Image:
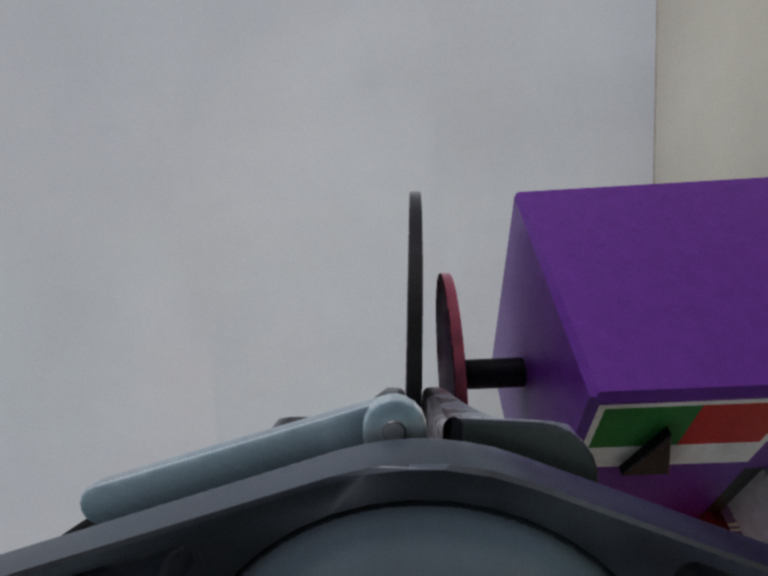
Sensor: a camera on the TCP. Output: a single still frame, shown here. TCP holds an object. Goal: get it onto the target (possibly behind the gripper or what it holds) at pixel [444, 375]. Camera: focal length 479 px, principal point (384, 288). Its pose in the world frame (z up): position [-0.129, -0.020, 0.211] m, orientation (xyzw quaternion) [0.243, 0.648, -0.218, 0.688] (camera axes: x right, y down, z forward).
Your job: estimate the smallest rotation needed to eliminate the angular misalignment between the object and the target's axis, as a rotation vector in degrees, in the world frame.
[-3, 2, 0]

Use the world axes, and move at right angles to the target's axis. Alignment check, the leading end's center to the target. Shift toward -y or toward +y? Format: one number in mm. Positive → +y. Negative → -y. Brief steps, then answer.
Move toward the bottom of the picture ≈ 0.0 mm, along [0.46, 0.89, 0.00]
Move further from the camera ≈ -0.2 mm, along [0.89, -0.46, 0.00]
y: 0.0 × 0.89 + -0.2 × -0.46 = 0.1 mm
Answer: 0.1

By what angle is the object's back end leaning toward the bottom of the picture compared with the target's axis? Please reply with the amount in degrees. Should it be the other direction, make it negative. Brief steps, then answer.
Leading end at (415, 376)
10 mm back along its center line: (391, 375)
If it were straight, that would be at (391, 377)
The difference has a component of 1.7 px toward the top of the picture
At about 2.46 px/mm, that's 1.7 / 2.46 = 0.7 mm
Its back end leans asin(0.7 / 10) = 4° that way, so its leading end points toward the bottom of the picture
Answer: -4

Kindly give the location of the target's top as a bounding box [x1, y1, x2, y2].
[435, 272, 456, 486]

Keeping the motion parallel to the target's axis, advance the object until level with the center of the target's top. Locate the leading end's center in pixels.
(444, 375)
